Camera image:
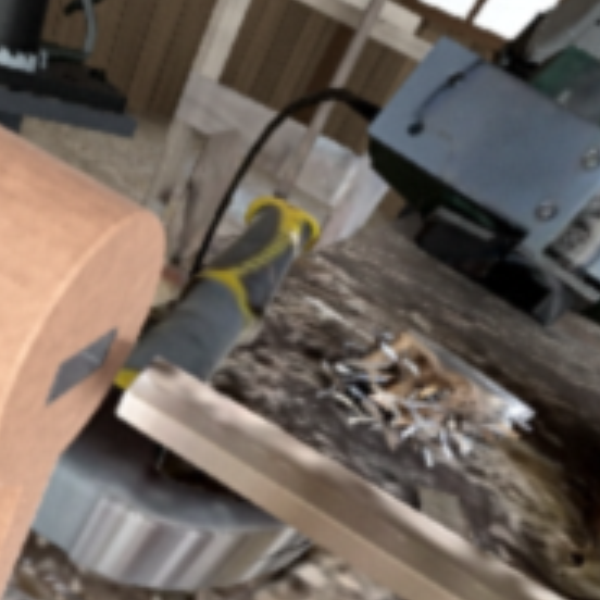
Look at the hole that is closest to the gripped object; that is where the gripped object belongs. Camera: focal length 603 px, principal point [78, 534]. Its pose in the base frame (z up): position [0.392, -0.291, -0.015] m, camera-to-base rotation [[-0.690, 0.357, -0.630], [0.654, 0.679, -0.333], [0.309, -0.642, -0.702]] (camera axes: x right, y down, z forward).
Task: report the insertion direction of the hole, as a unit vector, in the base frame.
[0.27, -0.96, 0.00]

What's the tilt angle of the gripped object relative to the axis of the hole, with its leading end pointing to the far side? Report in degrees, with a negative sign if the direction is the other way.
-1

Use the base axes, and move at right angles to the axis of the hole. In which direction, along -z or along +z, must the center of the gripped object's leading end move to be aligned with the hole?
-z

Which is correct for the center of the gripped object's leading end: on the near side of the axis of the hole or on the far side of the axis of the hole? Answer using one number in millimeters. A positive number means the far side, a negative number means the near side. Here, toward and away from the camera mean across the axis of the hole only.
-0.8

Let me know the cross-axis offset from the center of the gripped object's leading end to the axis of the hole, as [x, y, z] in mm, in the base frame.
[0.1, 0.0, -1.7]

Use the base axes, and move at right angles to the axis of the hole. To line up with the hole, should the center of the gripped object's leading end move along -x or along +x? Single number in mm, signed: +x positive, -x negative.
+0.1
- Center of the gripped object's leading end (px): [134, 382]
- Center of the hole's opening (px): [83, 365]
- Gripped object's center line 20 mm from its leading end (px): [273, 468]
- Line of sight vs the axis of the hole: 73 degrees
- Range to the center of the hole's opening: 8.0 cm
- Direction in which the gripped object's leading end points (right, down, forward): [-0.82, -0.55, 0.13]
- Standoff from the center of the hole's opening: 7.0 mm
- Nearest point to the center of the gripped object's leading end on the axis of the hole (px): [128, 393]
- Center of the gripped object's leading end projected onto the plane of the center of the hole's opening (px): [88, 353]
